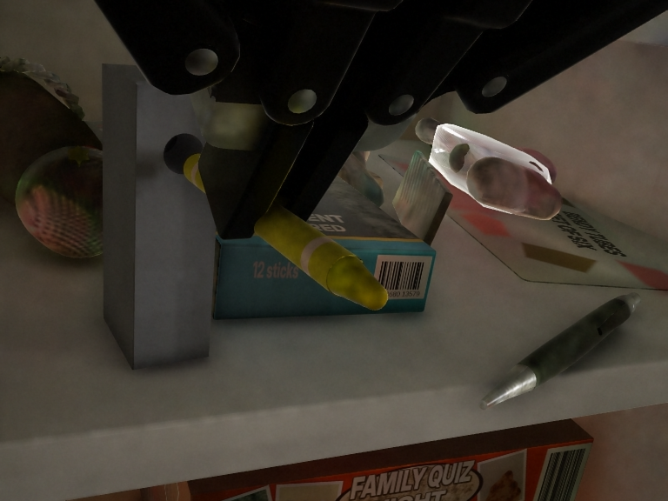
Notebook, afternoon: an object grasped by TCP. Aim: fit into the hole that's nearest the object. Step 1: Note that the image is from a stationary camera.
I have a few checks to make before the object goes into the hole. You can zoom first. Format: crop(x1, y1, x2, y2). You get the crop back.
crop(120, 100, 220, 200)
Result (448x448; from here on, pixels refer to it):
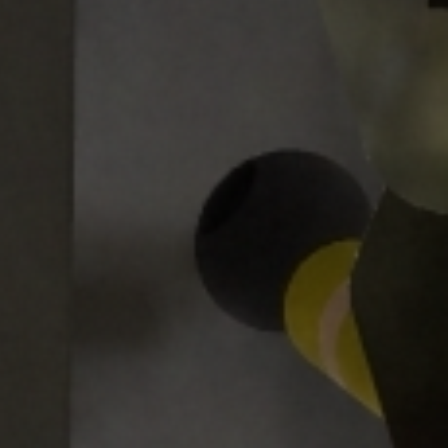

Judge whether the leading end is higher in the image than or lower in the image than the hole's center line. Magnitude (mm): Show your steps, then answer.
Leading end at [338, 297], hole at [286, 242]
Gap along the axis ≈ 6.8 mm
Pushed straight in, it lands at [298, 268]
Its miss has a component of 27.7 px down in the image
Scale that way ≈ 16.25 px/mm
Offset = 27.7 / 16.25 = 1.7 mm
Answer: 1.7 mm lower
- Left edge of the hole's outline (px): [194, 255]
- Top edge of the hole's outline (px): [278, 149]
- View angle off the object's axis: 25°
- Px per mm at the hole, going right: 16.3
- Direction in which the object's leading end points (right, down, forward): [-0.51, -0.35, 0.79]
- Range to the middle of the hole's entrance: 18.7 cm
